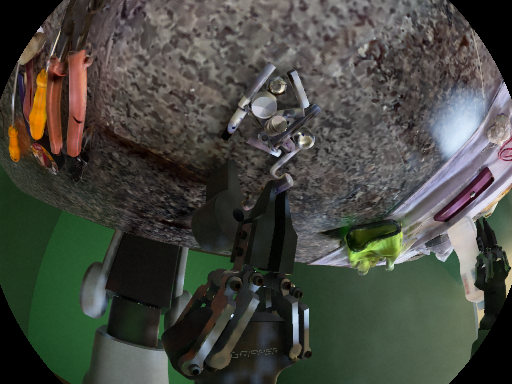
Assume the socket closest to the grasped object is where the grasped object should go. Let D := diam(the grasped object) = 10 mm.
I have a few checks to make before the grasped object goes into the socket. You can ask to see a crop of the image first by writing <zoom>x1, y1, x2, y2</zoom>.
<zoom>190, 170, 290, 270</zoom>
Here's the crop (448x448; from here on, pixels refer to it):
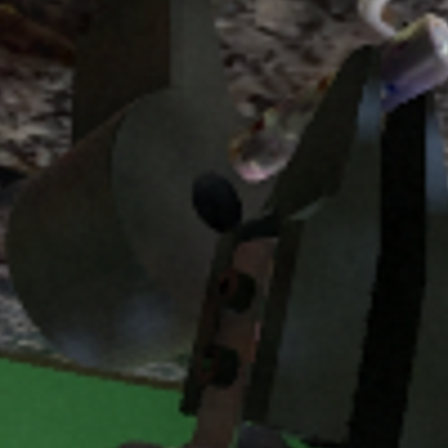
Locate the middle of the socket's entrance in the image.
(217, 202)
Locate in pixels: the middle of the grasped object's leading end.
(244, 156)
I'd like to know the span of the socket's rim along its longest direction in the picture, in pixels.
67
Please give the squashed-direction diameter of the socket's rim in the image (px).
45
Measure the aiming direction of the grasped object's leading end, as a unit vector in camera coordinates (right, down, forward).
[-0.72, 0.43, 0.55]
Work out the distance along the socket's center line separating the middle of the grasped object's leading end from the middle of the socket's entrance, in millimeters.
8.0
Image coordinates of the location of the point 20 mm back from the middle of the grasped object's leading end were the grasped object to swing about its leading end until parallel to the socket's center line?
(325, 109)
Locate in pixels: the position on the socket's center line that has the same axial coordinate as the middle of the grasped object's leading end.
(246, 186)
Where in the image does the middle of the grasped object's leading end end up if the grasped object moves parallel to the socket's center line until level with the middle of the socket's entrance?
(215, 173)
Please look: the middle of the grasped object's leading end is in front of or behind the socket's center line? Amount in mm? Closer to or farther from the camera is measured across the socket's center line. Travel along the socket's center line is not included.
3.4 mm behind
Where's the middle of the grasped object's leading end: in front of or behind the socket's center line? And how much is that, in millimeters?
3.4 mm behind
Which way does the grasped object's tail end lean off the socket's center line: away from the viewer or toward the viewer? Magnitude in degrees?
1° away
